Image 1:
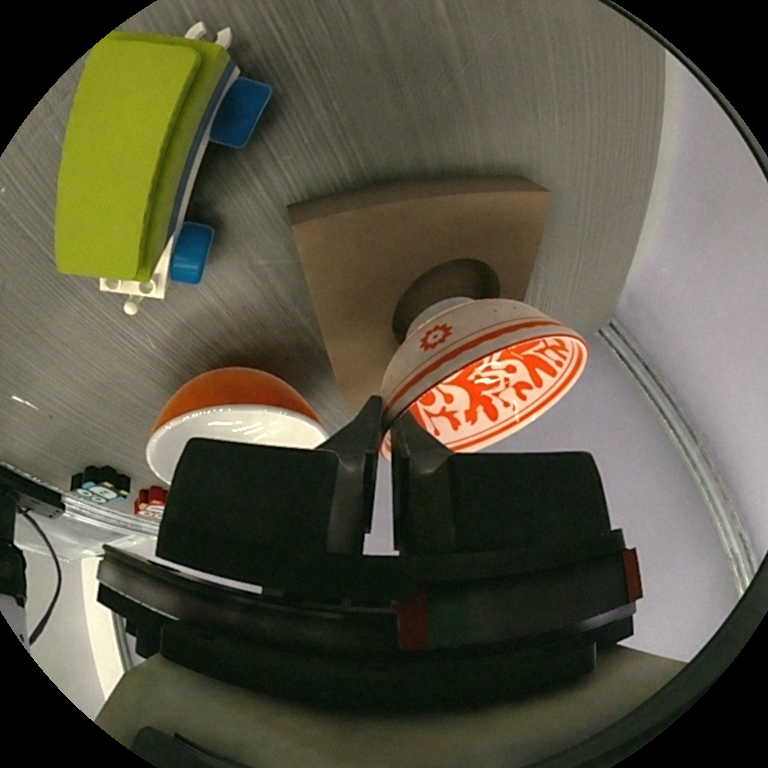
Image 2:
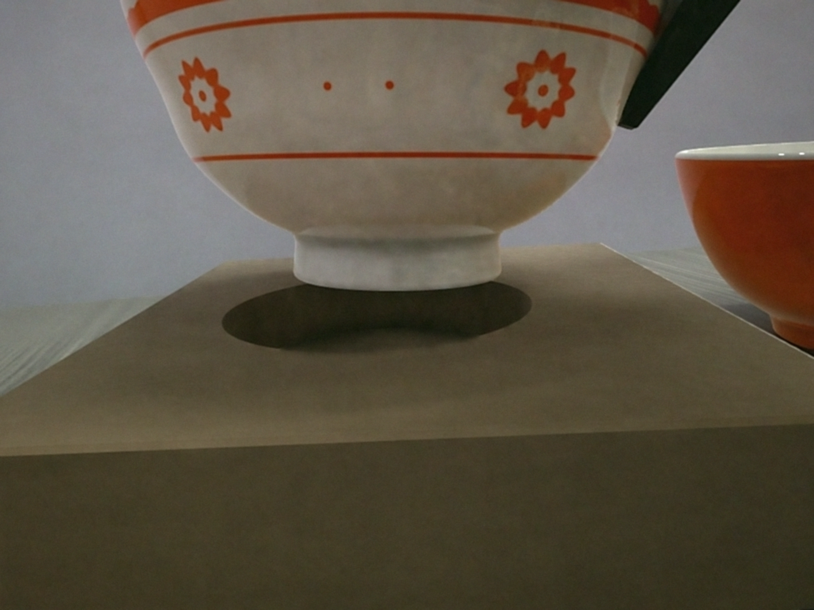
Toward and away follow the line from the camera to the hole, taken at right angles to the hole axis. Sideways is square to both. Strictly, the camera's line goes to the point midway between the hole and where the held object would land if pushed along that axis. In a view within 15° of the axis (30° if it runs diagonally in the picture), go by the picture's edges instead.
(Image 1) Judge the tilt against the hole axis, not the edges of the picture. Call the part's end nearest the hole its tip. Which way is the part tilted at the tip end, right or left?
Right

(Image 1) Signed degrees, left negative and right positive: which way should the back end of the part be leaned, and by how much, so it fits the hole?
+4°

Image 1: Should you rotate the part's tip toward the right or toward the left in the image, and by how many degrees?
Toward the left, 4°

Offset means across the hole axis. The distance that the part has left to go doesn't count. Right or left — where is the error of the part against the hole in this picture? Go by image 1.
Left

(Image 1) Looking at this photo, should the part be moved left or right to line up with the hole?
It should be moved right.

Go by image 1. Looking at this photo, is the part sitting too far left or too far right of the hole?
It's sitting too far left.

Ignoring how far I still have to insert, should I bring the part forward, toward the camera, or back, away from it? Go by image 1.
I should bring it forward.

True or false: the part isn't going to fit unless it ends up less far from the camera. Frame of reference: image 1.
True
